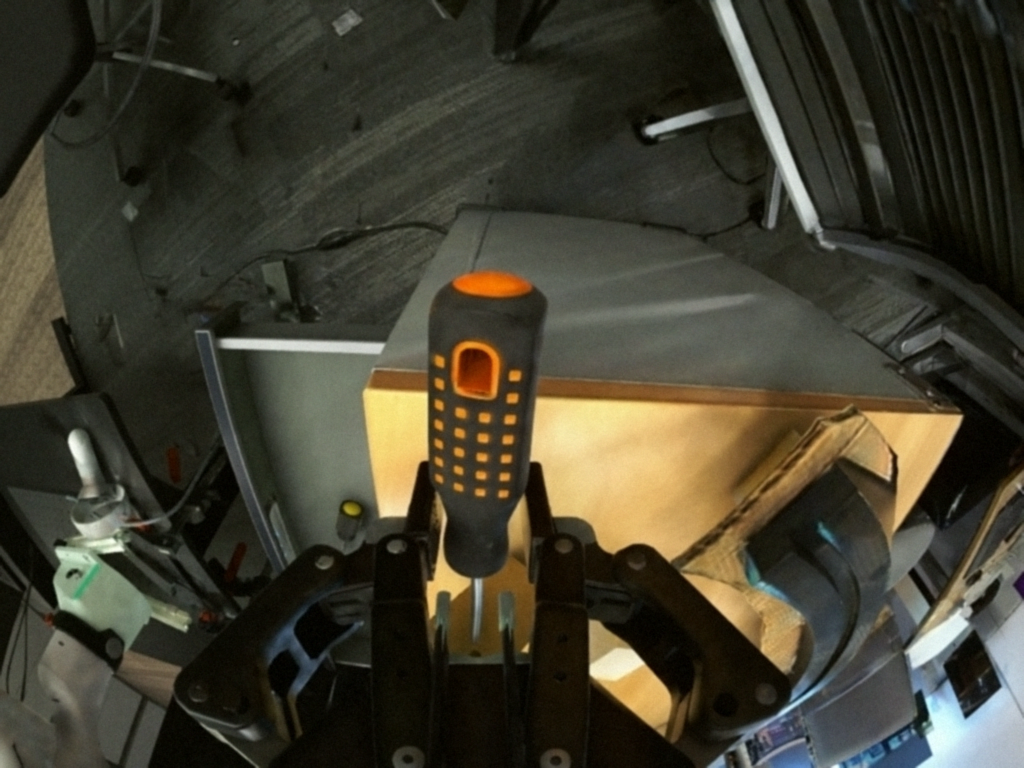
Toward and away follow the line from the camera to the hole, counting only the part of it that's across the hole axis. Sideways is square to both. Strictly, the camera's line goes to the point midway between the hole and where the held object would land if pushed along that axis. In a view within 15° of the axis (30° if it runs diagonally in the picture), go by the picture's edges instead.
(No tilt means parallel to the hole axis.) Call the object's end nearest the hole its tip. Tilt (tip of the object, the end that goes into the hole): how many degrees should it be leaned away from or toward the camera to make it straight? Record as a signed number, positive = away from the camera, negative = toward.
-12°

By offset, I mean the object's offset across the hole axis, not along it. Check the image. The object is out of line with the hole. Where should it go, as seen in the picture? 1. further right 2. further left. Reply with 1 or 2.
1

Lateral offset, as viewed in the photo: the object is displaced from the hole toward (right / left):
Left

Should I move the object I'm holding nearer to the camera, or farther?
I should move it nearer.

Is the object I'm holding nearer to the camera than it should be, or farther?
It's farther than it should be.

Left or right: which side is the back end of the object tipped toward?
Left
